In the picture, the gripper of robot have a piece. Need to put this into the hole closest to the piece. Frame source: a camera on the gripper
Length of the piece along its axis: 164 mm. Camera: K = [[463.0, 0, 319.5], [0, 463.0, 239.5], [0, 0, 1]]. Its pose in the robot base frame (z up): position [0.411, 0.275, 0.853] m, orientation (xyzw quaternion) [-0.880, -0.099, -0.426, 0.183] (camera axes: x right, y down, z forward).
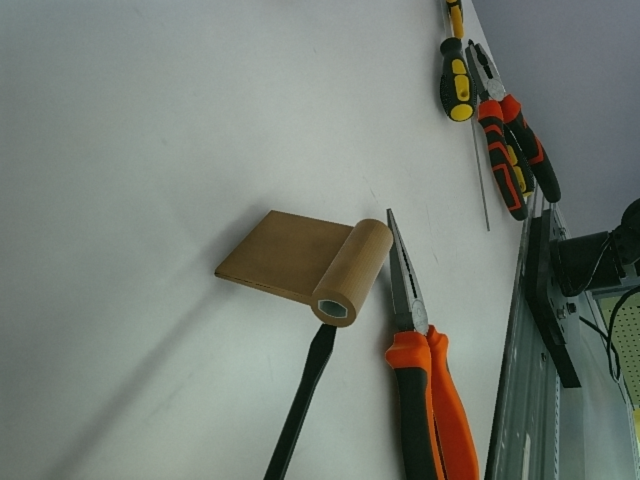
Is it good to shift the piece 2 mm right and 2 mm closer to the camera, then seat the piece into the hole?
No. That move goes the wrong way. Tilt the piece's tail end 7 degrees left, pivoting on its leading end. Shift the piece 2 mm left and 2 mm closer to the camera. Then guide it straight in.
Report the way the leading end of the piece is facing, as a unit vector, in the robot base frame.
[0.52, 0.85, -0.07]
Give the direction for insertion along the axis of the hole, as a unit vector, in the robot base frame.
[0.60, 0.80, 0.00]
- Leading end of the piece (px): (329, 325)
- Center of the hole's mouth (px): (332, 308)
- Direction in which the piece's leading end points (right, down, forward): [0.28, -0.59, 0.75]
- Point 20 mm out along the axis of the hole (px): (307, 354)
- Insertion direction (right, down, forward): [0.38, -0.54, 0.75]
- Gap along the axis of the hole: 5 mm
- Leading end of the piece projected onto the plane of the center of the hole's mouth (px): (335, 314)
